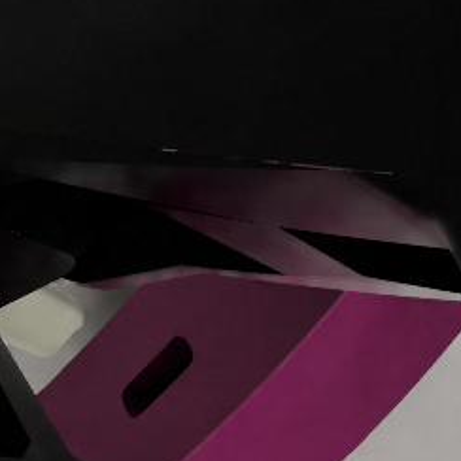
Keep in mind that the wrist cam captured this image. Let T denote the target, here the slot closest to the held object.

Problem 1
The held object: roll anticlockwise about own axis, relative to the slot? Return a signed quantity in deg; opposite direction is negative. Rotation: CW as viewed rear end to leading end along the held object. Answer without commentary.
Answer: -1

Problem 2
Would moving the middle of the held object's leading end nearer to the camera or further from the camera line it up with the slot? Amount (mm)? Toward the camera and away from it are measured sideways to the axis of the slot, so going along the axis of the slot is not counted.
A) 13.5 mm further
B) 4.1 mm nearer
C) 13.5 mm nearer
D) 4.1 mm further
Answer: B

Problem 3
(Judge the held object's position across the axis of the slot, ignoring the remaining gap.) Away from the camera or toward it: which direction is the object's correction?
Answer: Toward the camera.

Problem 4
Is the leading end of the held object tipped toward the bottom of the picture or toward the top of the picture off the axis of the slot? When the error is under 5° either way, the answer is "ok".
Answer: ok
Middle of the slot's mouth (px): x=156, y=376
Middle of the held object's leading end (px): x=67, y=334
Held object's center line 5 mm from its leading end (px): x=43, y=322
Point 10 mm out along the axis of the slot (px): x=115, y=356
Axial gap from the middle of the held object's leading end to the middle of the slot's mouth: 17.2 mm
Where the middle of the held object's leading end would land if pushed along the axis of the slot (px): x=141, y=370
